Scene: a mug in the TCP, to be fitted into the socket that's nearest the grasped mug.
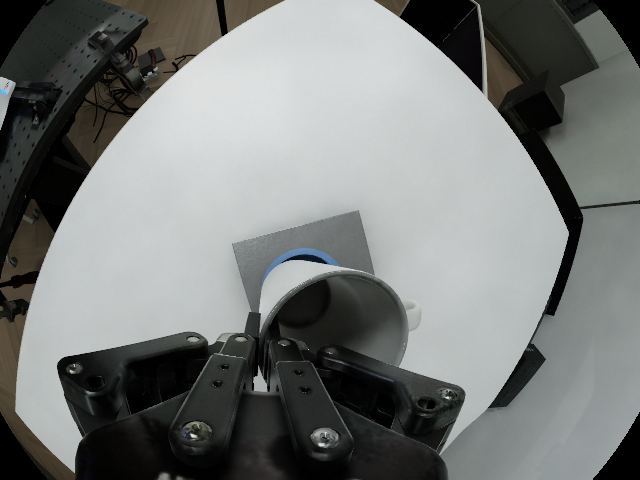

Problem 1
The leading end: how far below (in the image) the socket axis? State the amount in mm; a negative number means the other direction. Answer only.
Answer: 2.0
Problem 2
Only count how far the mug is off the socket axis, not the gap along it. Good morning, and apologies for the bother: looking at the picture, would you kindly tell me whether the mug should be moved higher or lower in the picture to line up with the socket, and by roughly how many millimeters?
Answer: Higher, by 2.0 mm
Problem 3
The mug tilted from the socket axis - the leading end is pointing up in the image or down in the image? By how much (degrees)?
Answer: up, 2 deg
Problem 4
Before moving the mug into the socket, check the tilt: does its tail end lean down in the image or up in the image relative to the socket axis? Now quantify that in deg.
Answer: down, 2 deg
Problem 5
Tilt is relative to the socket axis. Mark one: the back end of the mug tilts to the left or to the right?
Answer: right
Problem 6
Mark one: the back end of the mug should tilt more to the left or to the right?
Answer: left
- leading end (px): x=296, y=294
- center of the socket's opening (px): x=305, y=291
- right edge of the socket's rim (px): x=341, y=290
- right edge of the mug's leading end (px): x=330, y=292
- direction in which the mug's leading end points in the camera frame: [-0.26, -0.02, 0.96]
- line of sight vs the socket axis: 13 deg
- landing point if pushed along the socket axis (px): x=296, y=293
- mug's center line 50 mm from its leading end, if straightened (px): x=302, y=307
